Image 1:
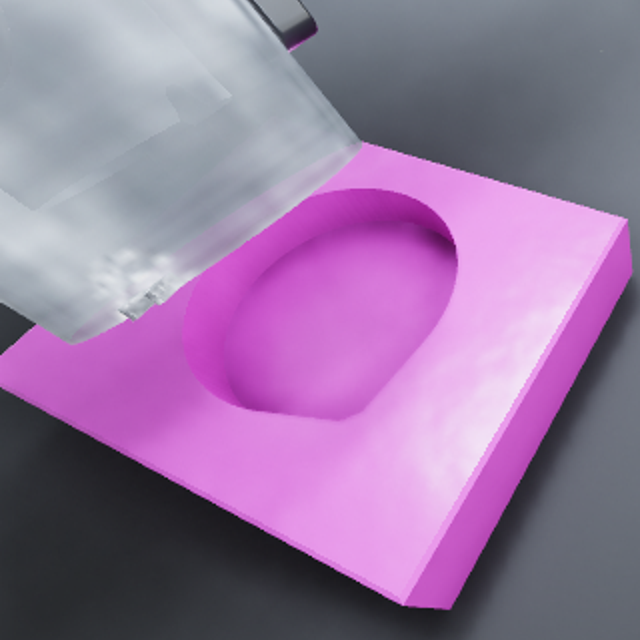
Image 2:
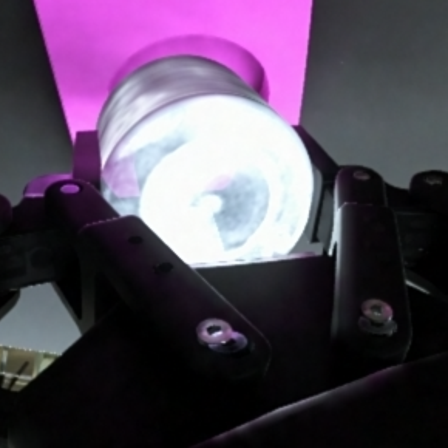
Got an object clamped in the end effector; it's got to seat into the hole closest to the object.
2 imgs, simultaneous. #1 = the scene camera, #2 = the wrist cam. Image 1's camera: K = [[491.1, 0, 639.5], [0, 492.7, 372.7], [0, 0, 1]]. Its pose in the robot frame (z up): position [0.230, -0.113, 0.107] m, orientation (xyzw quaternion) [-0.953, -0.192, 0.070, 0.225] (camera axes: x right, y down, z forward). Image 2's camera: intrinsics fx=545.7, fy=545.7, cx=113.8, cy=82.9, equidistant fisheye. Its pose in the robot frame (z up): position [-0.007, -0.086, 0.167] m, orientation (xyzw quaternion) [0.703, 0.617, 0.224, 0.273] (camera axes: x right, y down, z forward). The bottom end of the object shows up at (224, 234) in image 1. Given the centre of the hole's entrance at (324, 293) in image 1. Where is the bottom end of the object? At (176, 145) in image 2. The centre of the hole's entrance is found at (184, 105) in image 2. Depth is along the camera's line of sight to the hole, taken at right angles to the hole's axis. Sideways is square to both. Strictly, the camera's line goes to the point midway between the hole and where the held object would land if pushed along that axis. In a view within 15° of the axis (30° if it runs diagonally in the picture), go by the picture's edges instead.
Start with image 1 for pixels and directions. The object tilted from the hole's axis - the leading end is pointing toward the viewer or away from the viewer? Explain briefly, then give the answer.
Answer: If it were straight, the object would be seen about 57° from end-on
It's seen about 85° from end-on
Its tail end leans 85 - 57 = 28° away from the viewer, so its leading end points toward the viewer
=> Toward
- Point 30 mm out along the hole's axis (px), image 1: (215, 188)
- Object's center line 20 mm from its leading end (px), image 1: (103, 128)
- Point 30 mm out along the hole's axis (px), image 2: (190, 167)
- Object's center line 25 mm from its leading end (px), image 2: (188, 174)
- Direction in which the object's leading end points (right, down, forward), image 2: [-0.04, -0.24, 0.97]
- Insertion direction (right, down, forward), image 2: [0.02, -0.66, 0.75]
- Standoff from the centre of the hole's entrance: 21.9 mm
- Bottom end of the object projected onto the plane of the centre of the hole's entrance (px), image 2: (172, 101)
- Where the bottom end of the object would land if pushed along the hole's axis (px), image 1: (302, 304)
